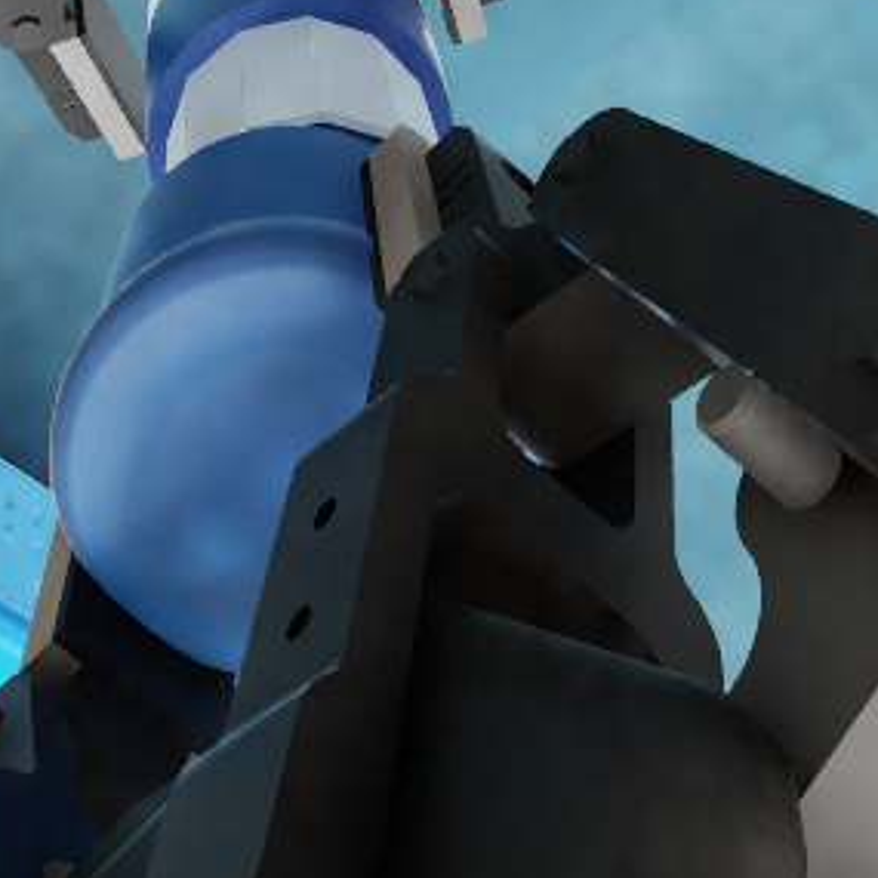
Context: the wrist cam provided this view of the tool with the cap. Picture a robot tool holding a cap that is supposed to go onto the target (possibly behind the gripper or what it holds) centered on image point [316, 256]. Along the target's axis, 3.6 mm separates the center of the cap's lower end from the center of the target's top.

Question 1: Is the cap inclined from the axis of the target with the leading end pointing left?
No

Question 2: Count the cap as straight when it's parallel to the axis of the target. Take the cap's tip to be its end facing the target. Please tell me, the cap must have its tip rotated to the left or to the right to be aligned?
To the left.

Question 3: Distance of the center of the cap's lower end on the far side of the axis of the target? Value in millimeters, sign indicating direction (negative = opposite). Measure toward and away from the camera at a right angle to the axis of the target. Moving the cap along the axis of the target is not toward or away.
3

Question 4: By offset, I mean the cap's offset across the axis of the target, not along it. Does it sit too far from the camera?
Yes.

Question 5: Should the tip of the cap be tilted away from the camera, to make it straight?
No

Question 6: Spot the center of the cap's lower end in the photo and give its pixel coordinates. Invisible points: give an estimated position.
[291, 297]

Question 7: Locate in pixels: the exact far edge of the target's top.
[332, 396]

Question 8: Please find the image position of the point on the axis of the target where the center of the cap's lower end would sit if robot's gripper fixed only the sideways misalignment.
[318, 270]

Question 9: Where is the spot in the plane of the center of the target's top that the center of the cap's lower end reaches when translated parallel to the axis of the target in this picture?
[290, 282]

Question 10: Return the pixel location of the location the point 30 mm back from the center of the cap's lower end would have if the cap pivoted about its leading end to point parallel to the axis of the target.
[305, 442]
